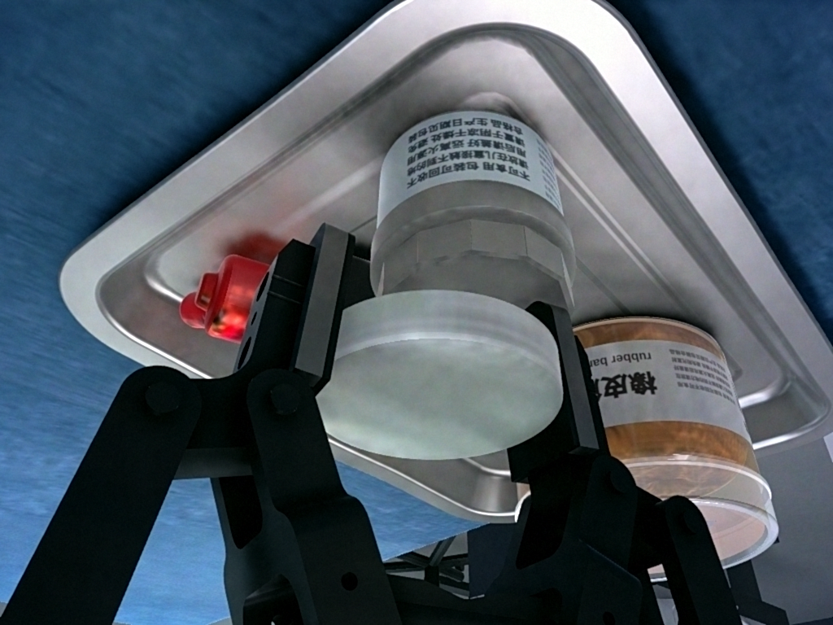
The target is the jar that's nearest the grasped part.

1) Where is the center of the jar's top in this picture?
(474, 315)
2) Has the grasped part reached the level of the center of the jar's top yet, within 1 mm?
no
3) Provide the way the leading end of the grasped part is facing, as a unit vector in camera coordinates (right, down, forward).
[0.01, -0.82, 0.58]
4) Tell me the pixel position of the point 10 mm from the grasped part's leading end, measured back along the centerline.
(432, 405)
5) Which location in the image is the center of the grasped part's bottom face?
(432, 362)
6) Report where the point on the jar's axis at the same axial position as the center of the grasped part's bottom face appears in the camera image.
(478, 380)
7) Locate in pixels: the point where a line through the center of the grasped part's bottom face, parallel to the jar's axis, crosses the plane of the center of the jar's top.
(431, 296)
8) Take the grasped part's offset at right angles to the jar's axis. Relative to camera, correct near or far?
Far
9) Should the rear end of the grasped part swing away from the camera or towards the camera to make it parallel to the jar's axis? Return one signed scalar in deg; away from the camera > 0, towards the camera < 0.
-1
